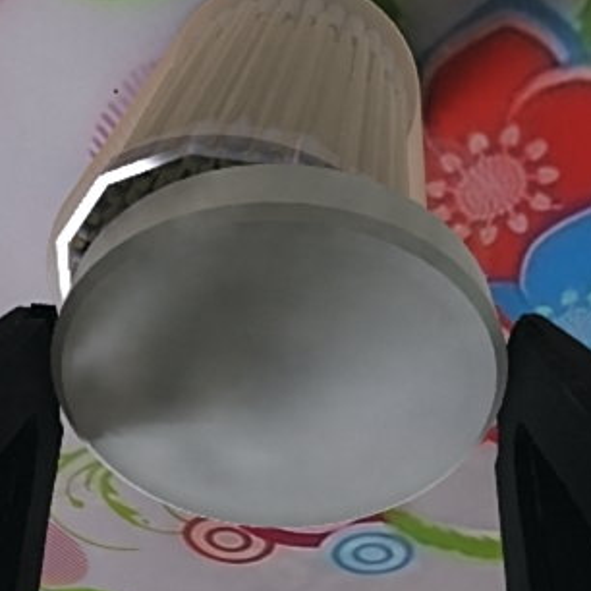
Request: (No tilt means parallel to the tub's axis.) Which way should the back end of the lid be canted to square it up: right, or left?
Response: It should be canted left.
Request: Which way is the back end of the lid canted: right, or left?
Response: It's canted right.
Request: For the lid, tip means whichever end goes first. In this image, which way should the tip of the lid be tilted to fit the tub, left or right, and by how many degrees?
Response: Right, 6 degrees
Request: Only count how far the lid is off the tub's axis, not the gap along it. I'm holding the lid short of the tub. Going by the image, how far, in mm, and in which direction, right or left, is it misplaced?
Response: 7.4 mm, right
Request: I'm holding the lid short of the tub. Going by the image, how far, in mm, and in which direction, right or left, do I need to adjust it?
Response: 7.4 mm, left
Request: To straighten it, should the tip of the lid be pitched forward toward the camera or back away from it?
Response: The tip should be pitched forward toward the camera.
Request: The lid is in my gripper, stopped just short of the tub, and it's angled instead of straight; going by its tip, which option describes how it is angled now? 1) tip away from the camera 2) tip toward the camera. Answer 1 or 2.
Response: 1
